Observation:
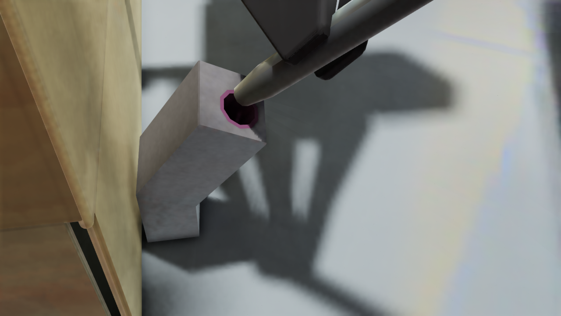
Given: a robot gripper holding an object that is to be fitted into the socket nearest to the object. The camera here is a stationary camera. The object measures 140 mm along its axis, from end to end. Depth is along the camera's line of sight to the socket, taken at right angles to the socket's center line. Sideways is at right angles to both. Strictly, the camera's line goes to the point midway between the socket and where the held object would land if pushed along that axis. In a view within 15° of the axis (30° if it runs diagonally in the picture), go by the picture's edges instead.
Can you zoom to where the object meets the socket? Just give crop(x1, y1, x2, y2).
crop(170, 20, 310, 160)
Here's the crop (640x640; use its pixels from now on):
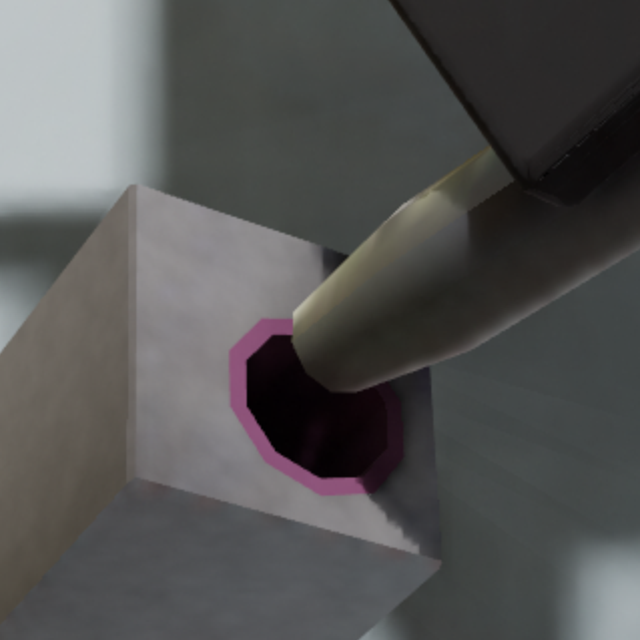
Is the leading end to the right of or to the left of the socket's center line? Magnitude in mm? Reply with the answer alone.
Left, 1.9 mm
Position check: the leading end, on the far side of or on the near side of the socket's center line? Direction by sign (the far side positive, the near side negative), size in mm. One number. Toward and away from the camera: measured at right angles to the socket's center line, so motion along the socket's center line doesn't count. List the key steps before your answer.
Leading end at (333, 343), socket at (317, 405)
Gap along the axis ≈ 2.6 mm
Pushed straight in, it lands at (313, 365)
Its miss has a component of 25.4 px to the far side
Scale that way ≈ 11.31 px/mm
Offset = 25.4 / 11.31 = 2.2 mm
So: 2.2
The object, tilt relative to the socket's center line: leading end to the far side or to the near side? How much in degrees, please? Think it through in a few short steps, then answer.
If it were straight, the object would be seen about 46° from end-on
It's seen about 42° from end-on
Its back end leans 46 - 42 = 4° to the near side, so its leading end points to the far side
So: Far side, 4°
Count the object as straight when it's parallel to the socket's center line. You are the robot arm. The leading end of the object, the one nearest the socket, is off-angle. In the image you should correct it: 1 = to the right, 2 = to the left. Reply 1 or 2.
1
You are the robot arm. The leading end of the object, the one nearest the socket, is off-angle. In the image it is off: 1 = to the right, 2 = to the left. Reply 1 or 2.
2
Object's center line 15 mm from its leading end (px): (480, 248)
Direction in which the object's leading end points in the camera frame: [-0.61, 0.28, 0.74]
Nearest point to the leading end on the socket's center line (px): (338, 384)
